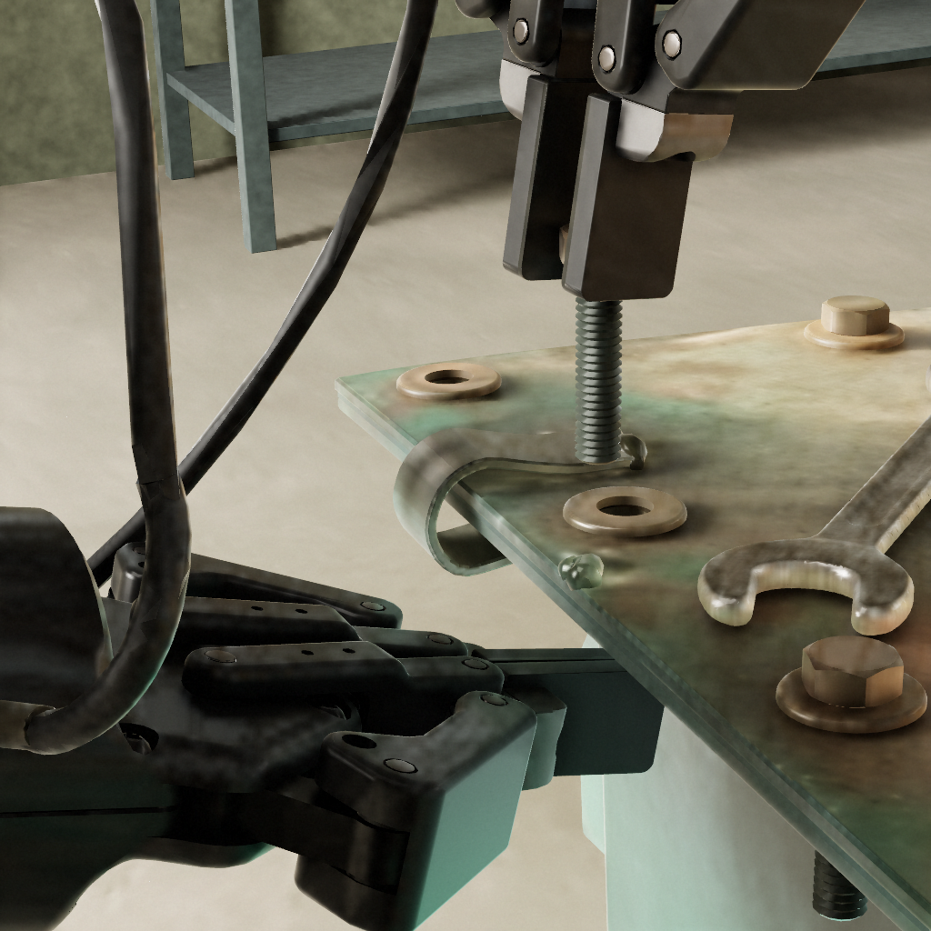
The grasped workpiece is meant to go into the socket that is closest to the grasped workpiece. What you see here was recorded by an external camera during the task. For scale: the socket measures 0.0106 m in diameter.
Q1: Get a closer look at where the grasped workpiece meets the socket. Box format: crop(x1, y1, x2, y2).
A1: crop(470, 310, 730, 570)
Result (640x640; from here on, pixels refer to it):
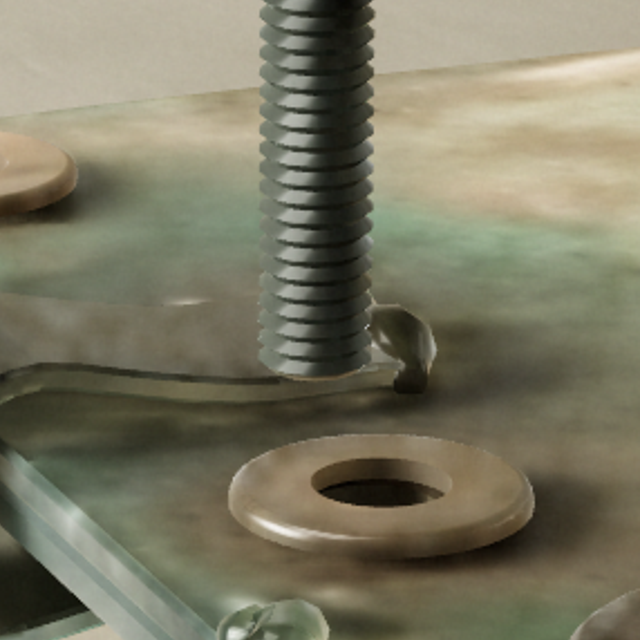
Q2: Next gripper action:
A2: Move the grasped workpiece 5.4 mm right and 8.1 mm closer to the camera. Then guide it straight in.
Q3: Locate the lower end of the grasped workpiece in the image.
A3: (314, 365)
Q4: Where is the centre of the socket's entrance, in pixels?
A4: (381, 483)
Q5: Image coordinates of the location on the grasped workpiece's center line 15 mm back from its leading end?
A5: (316, 186)
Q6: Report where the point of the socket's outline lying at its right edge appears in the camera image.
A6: (453, 484)
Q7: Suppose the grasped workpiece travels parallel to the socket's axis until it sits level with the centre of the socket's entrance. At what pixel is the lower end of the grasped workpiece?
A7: (313, 447)
